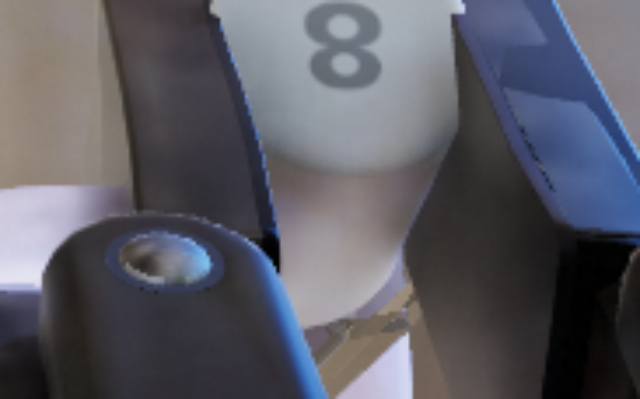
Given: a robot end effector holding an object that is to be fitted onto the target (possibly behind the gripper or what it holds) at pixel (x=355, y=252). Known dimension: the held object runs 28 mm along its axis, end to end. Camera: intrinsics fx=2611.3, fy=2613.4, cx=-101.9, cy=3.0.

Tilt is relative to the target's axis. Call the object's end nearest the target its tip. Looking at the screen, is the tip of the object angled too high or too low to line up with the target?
Too low

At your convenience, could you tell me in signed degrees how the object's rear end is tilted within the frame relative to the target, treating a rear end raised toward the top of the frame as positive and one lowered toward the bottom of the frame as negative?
+3°

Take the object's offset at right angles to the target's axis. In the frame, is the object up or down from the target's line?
It's up from the line in the frame.

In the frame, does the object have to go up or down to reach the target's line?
It has to go down in the frame.

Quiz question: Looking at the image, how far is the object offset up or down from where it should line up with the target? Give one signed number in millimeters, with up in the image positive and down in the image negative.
+0.6 mm

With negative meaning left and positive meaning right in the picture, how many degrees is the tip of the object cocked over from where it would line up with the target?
7°

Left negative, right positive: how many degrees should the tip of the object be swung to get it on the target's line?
-7°

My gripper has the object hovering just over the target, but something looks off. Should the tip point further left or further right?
Further left.

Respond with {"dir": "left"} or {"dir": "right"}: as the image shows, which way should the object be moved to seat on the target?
{"dir": "right"}

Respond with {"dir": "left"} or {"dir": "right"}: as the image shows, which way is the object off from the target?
{"dir": "left"}
